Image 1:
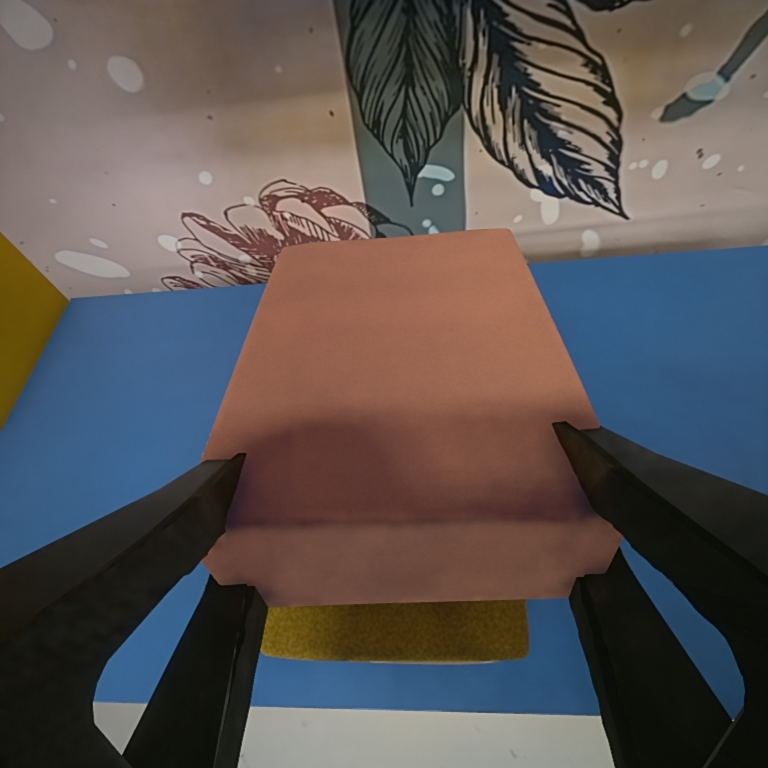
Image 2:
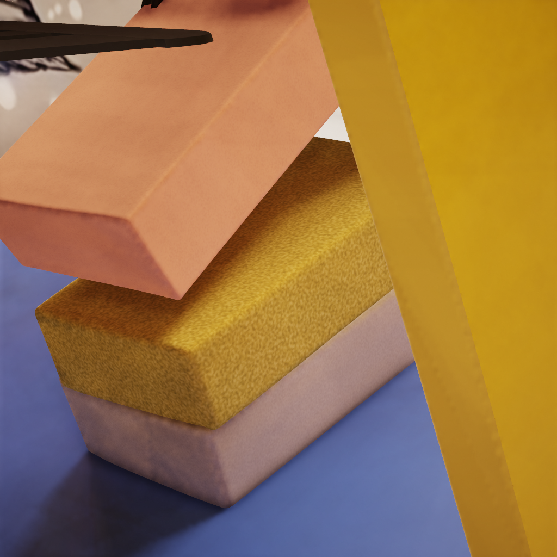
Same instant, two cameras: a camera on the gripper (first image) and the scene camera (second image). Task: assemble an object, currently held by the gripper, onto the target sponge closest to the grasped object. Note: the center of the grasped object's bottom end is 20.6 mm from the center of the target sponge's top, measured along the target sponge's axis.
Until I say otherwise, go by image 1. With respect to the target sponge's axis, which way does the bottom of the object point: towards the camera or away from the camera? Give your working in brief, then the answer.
If it were straight, the object would be seen about 29° from end-on
It's seen about 44° from end-on
Its tail end leans 44 - 29 = 15° away from the camera, so its bottom points towards the camera
So: Towards

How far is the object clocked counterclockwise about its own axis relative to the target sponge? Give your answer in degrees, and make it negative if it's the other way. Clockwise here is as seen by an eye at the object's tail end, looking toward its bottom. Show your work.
Across its bottom, its midline runs from (281, 425) to (536, 407)
Matched to the target sponge, that would run from (281, 424) to (536, 408)
So it's rolled about 0°
So: 0

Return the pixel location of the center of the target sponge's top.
(391, 452)

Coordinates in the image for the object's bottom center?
(406, 416)

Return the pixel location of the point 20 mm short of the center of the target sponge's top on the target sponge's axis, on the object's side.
(384, 421)

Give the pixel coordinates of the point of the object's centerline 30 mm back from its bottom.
(396, 326)

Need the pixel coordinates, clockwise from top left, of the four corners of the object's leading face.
(305, 322), (502, 305), (599, 599), (237, 612)

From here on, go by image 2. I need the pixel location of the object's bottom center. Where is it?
(201, 162)

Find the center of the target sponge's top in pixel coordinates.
(239, 227)

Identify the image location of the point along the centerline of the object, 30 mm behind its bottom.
(150, 79)

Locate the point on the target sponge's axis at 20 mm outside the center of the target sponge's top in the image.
(219, 164)

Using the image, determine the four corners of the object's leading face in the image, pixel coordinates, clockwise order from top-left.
(219, 47), (388, 50), (181, 301), (18, 271)

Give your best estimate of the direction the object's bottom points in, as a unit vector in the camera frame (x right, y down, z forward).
[0.44, 0.71, 0.56]

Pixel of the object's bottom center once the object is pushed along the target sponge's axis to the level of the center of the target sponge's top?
(223, 226)

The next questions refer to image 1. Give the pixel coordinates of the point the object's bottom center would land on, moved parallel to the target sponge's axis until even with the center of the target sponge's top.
(411, 448)

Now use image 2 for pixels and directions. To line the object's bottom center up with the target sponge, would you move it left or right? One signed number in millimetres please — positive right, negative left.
4.4

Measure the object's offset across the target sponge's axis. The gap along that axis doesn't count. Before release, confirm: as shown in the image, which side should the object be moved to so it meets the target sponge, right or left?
Right
